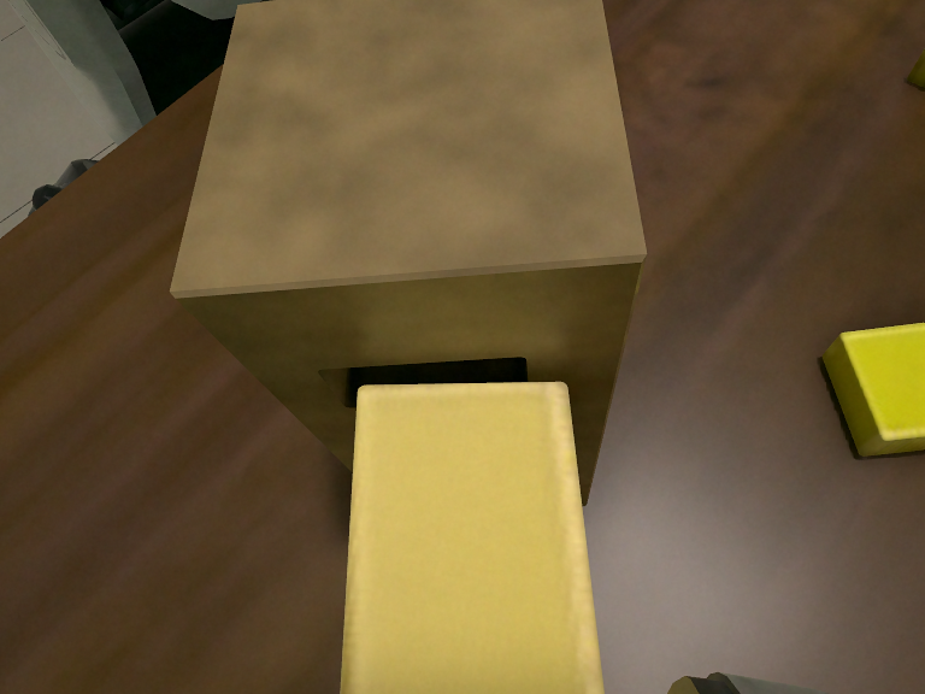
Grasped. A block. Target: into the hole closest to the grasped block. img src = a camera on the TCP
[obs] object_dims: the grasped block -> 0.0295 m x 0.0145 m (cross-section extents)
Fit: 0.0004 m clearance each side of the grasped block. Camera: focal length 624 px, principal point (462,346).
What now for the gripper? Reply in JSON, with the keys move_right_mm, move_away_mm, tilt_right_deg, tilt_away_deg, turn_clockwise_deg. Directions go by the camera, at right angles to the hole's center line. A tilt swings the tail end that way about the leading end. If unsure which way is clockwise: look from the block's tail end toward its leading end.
{"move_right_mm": -5.1, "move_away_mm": 0.6, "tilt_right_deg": -1, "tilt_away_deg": 2, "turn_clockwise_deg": -8}
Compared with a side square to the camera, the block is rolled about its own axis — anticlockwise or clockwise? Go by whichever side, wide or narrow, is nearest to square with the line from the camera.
Clockwise
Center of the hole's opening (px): (428,384)
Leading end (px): (462,401)
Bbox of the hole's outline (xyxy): [315, 356, 529, 408]
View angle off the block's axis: 66°
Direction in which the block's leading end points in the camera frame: [-0.03, -0.88, 0.48]
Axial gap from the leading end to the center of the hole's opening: 3.0 mm
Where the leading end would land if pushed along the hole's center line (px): (462,383)
